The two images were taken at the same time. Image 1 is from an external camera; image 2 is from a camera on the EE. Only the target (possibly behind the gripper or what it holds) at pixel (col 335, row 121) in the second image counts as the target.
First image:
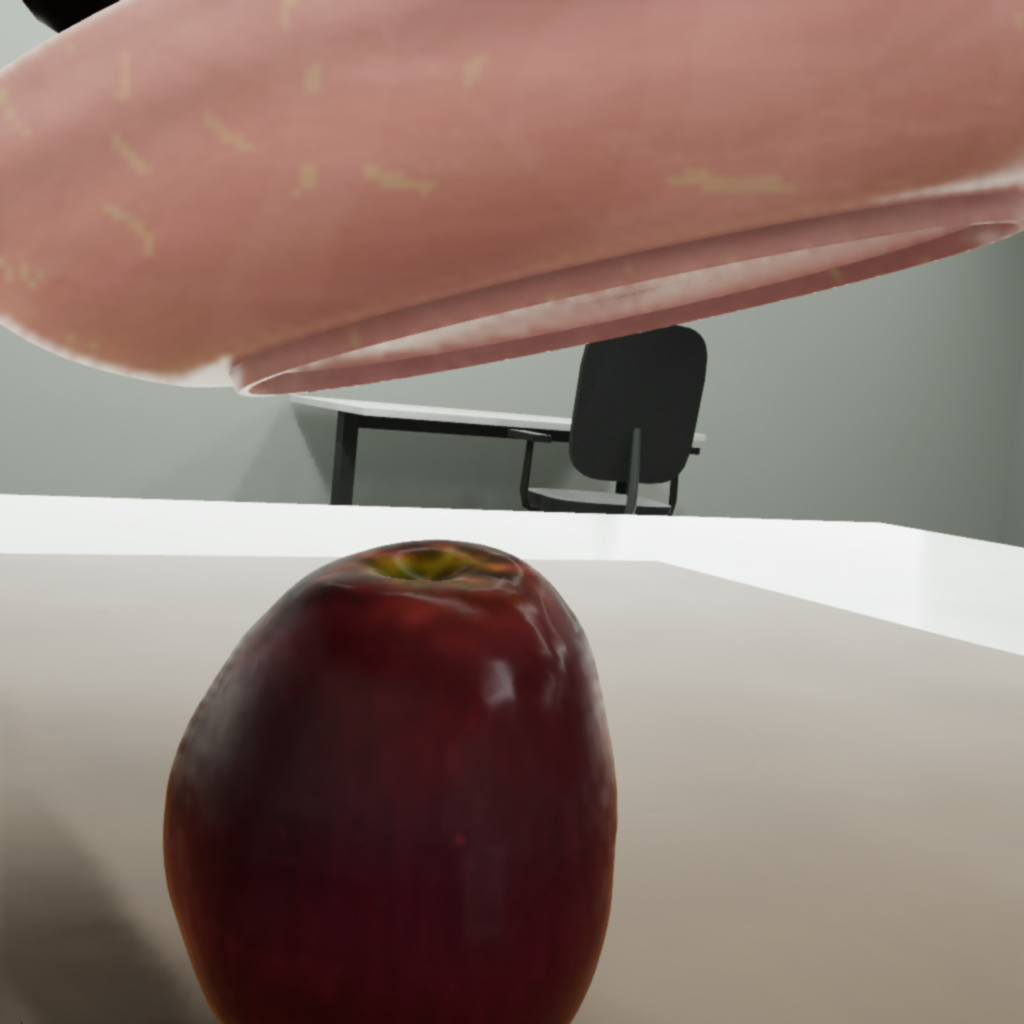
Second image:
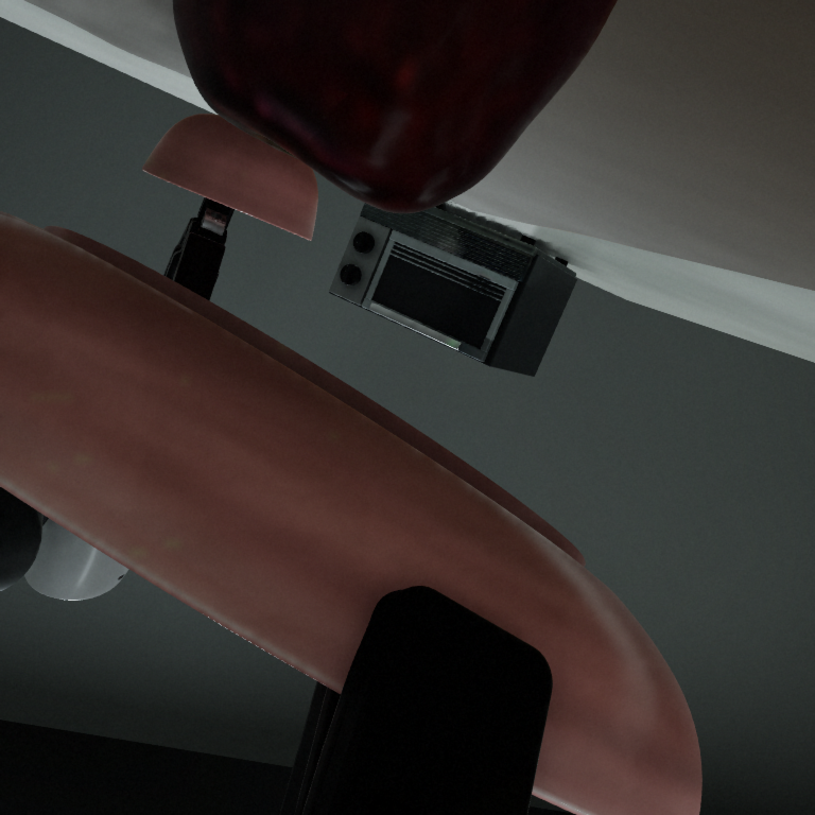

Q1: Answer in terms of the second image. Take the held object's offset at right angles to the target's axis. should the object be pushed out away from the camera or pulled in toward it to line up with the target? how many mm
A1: pulled in toward the camera, 17.9 mm
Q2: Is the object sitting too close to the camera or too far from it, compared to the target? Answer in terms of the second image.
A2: Too far
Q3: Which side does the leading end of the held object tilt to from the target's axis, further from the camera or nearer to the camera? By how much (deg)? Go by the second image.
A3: 14° further
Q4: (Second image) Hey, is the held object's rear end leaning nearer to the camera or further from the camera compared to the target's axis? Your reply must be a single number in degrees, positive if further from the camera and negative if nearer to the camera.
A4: -14
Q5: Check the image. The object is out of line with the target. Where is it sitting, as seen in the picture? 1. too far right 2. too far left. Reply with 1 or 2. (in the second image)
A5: 1
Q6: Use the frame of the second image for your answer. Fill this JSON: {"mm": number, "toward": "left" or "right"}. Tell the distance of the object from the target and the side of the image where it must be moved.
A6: {"mm": 16.8, "toward": "left"}
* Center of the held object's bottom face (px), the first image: [621, 319]
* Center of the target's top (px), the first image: [438, 618]
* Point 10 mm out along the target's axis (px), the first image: [444, 558]
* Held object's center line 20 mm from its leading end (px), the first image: [596, 194]
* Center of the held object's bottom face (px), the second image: [319, 404]
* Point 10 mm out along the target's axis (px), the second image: [314, 175]
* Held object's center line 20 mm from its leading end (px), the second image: [265, 489]
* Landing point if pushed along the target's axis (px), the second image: [416, 166]
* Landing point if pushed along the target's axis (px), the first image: [588, 633]
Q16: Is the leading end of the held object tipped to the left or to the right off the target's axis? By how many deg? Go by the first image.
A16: 17° right
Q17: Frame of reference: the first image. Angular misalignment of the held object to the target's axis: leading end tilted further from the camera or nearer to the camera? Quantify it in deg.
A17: 1° nearer
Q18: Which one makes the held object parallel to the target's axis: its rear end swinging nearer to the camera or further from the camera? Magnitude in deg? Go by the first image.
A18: 1° nearer
